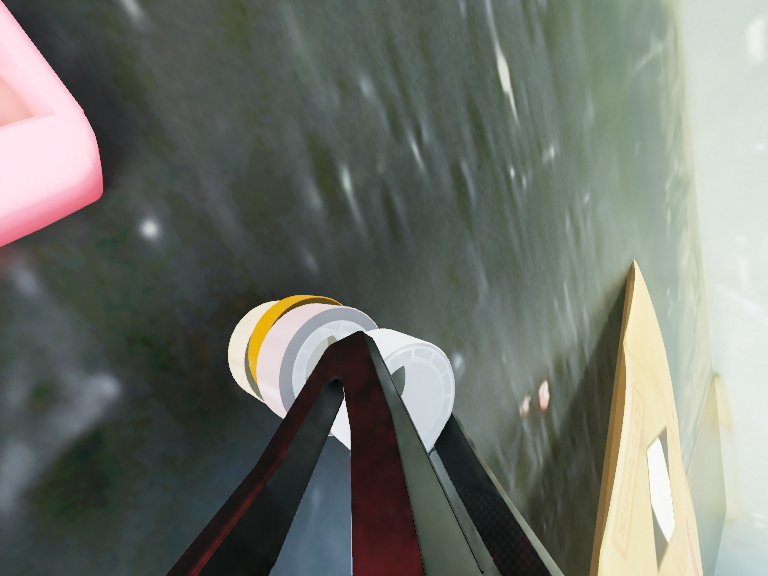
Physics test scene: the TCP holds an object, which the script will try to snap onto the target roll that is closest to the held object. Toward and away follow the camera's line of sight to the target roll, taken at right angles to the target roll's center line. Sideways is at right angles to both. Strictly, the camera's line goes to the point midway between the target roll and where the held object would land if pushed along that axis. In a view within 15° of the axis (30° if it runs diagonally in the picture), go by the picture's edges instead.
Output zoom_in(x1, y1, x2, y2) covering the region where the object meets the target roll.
zoom_in(200, 300, 460, 560)
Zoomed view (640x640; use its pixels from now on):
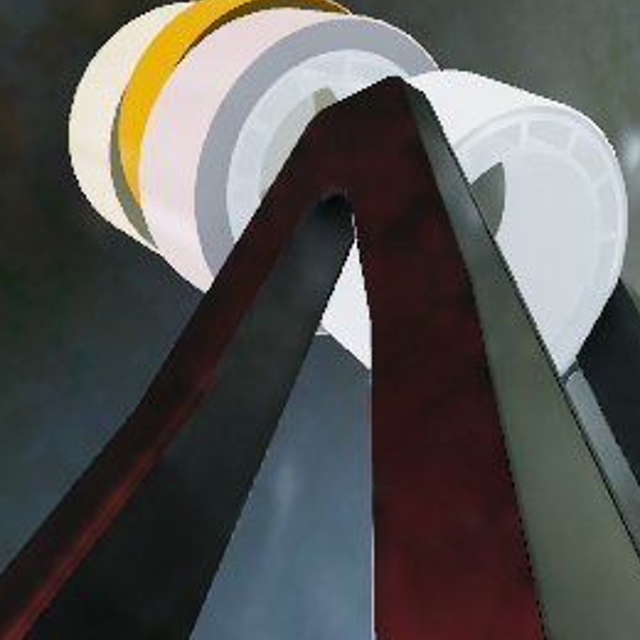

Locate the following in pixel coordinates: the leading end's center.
[428, 212]

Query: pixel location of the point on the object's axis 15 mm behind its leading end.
[504, 256]

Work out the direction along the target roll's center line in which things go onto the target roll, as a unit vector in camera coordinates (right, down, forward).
[-0.65, -0.03, 0.76]

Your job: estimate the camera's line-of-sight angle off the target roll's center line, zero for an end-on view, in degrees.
36°

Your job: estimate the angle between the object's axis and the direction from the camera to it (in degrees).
41°

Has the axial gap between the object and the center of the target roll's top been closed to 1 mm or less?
no

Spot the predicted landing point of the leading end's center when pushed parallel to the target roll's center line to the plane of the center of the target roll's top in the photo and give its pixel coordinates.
[356, 186]

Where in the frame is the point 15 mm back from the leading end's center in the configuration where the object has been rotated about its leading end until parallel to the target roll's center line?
[511, 242]

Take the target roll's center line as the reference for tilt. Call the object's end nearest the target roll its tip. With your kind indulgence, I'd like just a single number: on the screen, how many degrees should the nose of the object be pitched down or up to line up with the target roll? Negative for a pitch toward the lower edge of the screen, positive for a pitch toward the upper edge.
-6°

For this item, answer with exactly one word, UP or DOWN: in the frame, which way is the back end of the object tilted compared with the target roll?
DOWN

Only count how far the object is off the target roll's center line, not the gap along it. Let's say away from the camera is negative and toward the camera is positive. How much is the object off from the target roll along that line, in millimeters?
-3 mm

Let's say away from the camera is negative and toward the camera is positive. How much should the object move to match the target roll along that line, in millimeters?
+3 mm

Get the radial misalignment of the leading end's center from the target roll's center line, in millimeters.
3 mm
